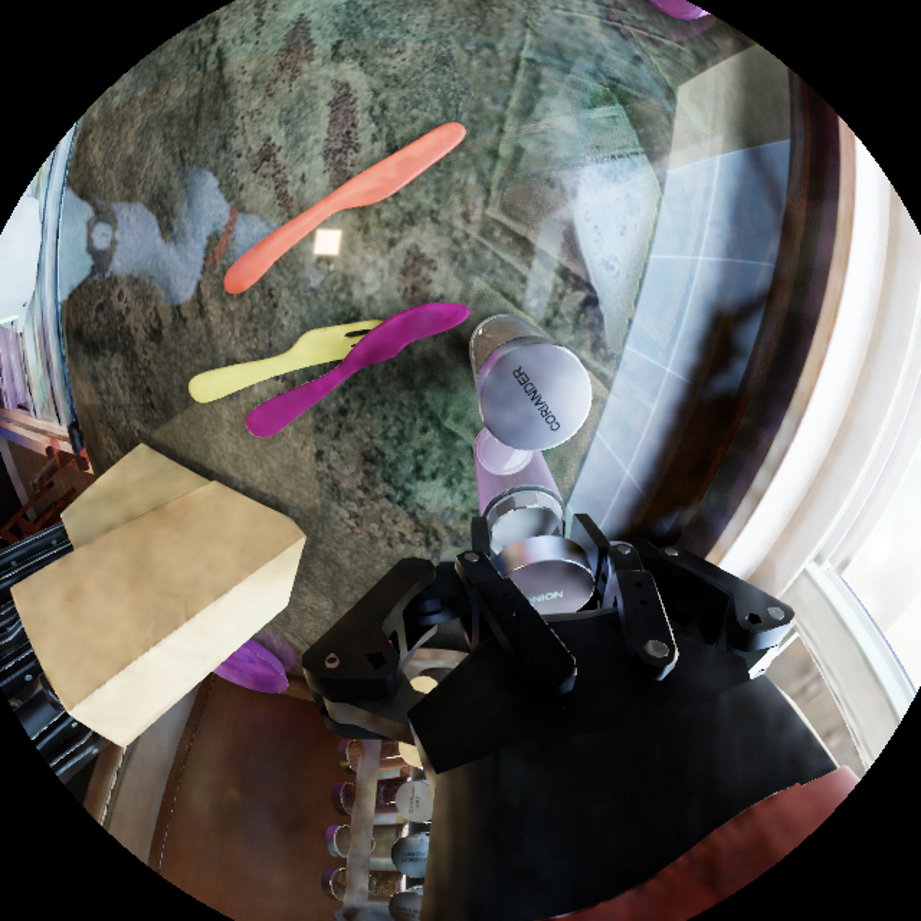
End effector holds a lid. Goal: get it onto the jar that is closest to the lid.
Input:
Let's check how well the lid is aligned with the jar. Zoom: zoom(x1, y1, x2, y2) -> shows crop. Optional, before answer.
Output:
zoom(470, 450, 640, 620)
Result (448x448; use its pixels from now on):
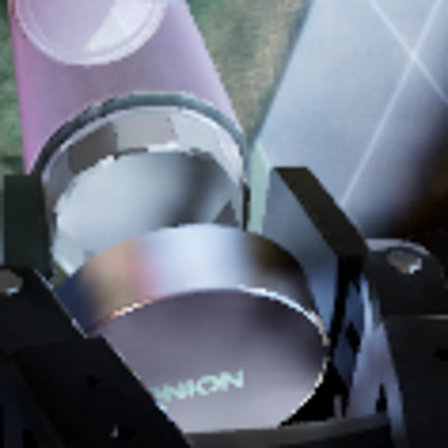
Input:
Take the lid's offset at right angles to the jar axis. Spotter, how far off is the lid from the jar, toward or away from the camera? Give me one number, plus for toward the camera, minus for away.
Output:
+2.1 mm
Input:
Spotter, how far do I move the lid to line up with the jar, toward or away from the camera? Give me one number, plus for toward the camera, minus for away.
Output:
-2.1 mm
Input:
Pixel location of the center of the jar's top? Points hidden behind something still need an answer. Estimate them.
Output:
(151, 225)
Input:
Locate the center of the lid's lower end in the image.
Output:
(176, 324)
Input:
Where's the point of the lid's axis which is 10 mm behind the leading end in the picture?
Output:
(186, 373)
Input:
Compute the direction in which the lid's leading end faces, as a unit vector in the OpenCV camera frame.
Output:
[0.00, -0.51, 0.86]
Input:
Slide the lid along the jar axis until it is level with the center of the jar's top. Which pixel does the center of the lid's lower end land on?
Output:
(150, 217)
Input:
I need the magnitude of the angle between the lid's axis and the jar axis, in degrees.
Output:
1.3°
